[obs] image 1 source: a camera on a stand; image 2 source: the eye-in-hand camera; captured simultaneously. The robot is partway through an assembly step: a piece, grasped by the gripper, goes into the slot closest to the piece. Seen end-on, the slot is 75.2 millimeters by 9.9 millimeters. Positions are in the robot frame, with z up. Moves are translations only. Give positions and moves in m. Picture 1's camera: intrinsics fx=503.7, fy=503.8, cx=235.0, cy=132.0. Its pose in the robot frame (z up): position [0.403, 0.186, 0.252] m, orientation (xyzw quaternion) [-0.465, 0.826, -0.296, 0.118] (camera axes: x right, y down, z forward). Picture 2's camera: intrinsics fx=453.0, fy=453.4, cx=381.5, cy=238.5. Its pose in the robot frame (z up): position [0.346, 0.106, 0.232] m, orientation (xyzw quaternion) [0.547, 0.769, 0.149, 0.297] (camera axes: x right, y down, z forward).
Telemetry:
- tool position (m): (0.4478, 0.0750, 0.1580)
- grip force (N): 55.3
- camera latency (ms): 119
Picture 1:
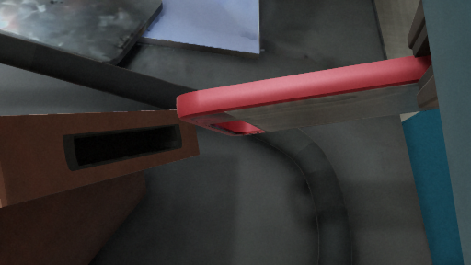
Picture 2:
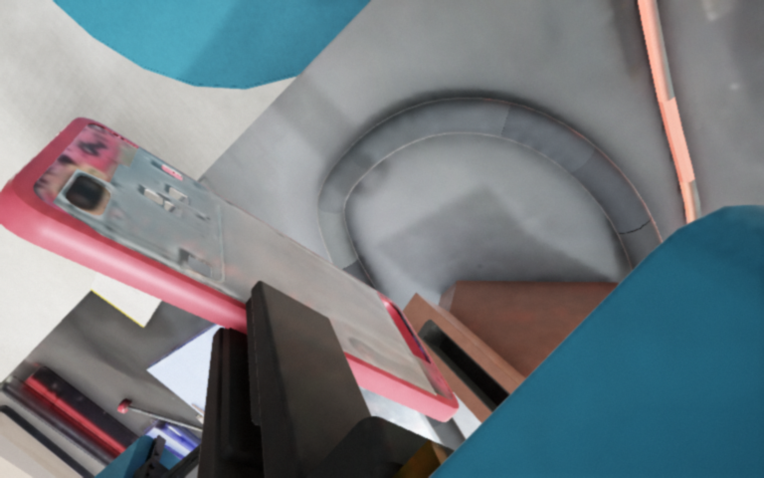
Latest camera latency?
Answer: 119 ms
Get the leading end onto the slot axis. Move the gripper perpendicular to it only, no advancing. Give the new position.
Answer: (0.4420, 0.0810, 0.1610)
